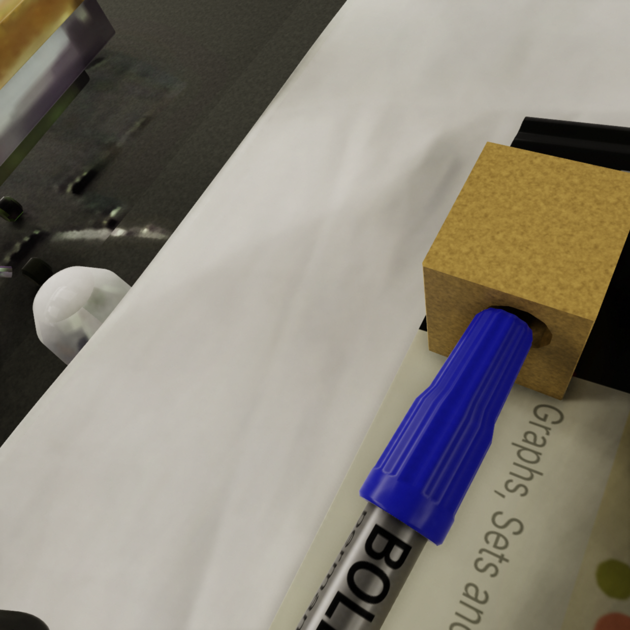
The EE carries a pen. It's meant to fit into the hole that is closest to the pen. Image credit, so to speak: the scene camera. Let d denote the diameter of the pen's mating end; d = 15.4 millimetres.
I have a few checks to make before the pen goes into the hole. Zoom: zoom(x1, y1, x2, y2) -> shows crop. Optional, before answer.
zoom(300, 220, 600, 520)
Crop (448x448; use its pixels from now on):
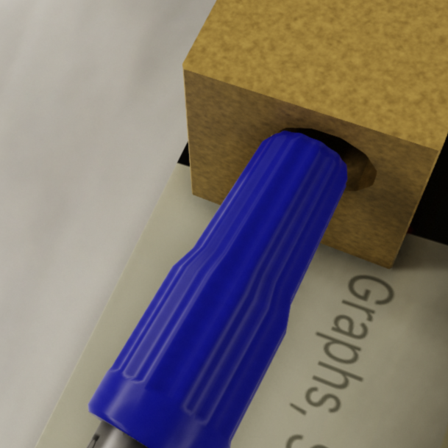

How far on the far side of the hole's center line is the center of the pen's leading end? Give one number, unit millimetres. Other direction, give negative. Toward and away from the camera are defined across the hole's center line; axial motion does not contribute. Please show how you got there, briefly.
Leading end at (309, 153), hole at (321, 160)
Gap along the axis ≈ 1.6 mm
Pushed straight in, it lands at (313, 145)
Its miss has a component of 11.1 px towards the camera
Scale that way ≈ 3.18 px/mm
Offset = 11.1 / 3.18 = 3.5 mm
=> -3.5

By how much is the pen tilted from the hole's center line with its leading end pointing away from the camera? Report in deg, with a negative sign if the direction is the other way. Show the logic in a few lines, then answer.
If it were straight, the pen would be seen about 61° from end-on
It's seen about 67° from end-on
Its rear end leans 67 - 61 = 6° away from the camera, so its leading end points towards the camera
=> -6

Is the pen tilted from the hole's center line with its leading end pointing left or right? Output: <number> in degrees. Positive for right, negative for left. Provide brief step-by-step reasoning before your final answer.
Leading end at (309, 153)
30 mm back along its center line: (215, 323)
If it were straight, that would be at (232, 326)
The difference has a component of 17.6 px left
At about 7.36 px/mm, that's 17.6 / 7.36 = 2.4 mm
Its rear end leans asin(2.4 / 30) = 5° that way, so its leading end points right
=> 5
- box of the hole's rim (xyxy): [269, 127, 376, 191]
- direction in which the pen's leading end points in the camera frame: [0.53, -0.81, 0.24]
